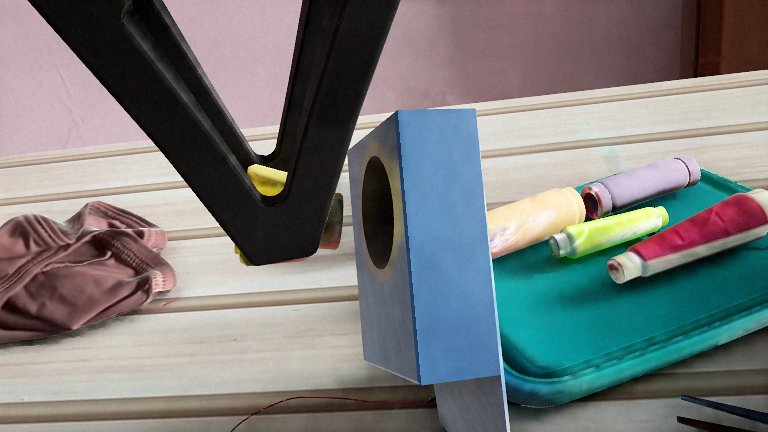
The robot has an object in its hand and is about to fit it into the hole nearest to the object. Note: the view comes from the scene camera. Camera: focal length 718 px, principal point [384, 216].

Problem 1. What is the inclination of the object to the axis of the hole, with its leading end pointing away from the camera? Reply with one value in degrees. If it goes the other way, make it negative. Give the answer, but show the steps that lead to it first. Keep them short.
If it were straight, the object would be seen about 78° from end-on
It's seen about 84° from end-on
Its tail end leans 84 - 78 = 6° away from the camera, so its leading end points towards the camera
Final answer: -6
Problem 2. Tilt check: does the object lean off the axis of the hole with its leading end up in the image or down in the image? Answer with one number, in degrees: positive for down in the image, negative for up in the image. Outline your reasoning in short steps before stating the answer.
Leading end at [340, 221]
10 mm back along its center line: [296, 219]
If it were straight, that would be at [297, 224]
The difference has a component of 5.5 px up in the image
At about 4.38 px/mm, that's 5.5 / 4.38 = 1.3 mm
Its tail end leans asin(1.3 / 10) = 7° that way, so its leading end points down in the image
Final answer: 7
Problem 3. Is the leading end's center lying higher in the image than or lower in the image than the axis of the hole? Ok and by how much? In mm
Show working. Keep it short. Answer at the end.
Leading end at [340, 221], hole at [376, 213]
Gap along the axis ≈ 8.5 mm
Pushed straight in, it lands at [375, 219]
Its miss has a component of 6.2 px down in the image
Scale that way ≈ 4.28 px/mm
Offset = 6.2 / 4.28 = 1.4 mm
Final answer: 1.4 mm lower
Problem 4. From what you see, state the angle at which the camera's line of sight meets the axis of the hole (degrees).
75
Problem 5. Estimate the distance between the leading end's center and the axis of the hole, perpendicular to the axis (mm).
2.2
